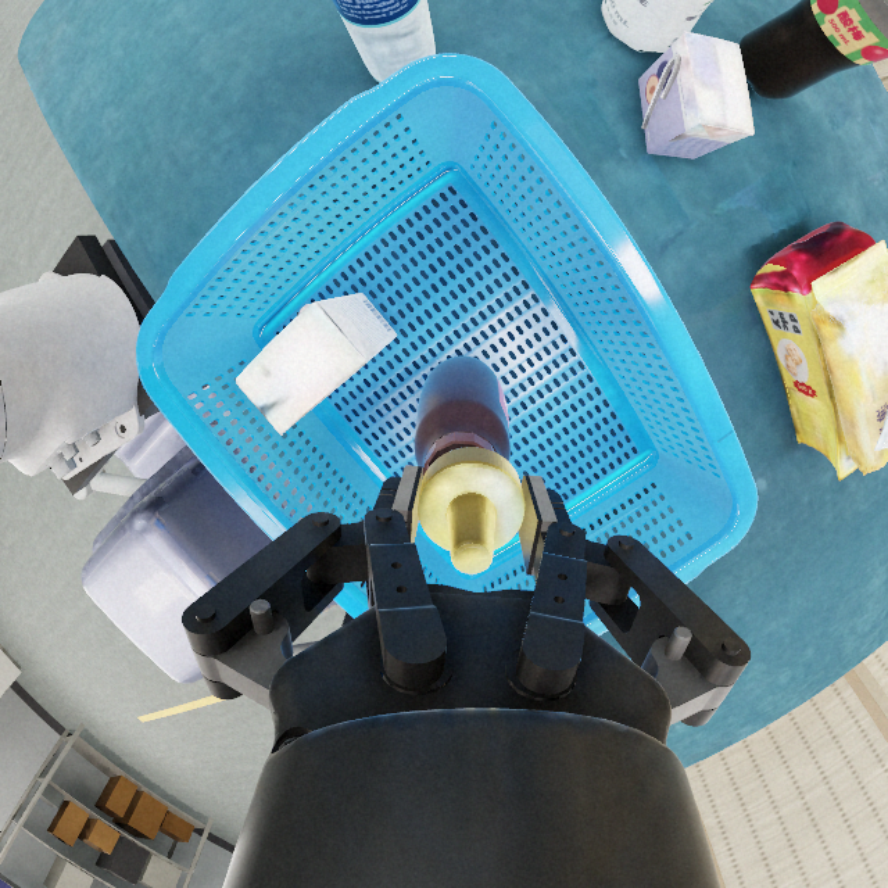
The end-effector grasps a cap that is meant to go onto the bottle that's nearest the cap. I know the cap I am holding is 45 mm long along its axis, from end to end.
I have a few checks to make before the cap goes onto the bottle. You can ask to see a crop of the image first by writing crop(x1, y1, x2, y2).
crop(340, 390, 570, 620)
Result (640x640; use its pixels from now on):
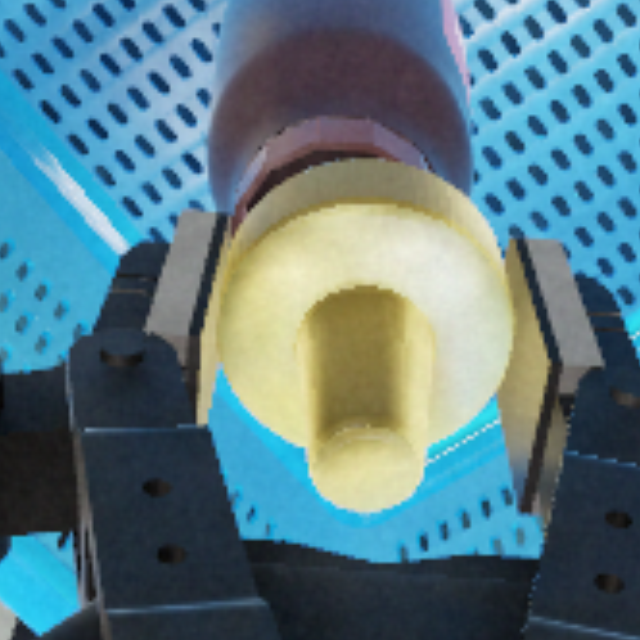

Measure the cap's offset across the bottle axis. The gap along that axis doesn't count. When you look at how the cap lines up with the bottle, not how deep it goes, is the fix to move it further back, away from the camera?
Yes

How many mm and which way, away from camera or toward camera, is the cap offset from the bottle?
1.6 mm toward the camera.
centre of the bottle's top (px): [337, 241]
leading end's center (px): [364, 288]
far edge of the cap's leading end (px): [362, 406]
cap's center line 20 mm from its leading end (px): [365, 359]
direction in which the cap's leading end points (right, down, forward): [0.05, -0.36, 0.93]
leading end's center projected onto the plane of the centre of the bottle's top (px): [363, 232]
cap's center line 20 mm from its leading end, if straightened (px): [365, 359]
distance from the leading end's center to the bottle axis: 4.3 mm
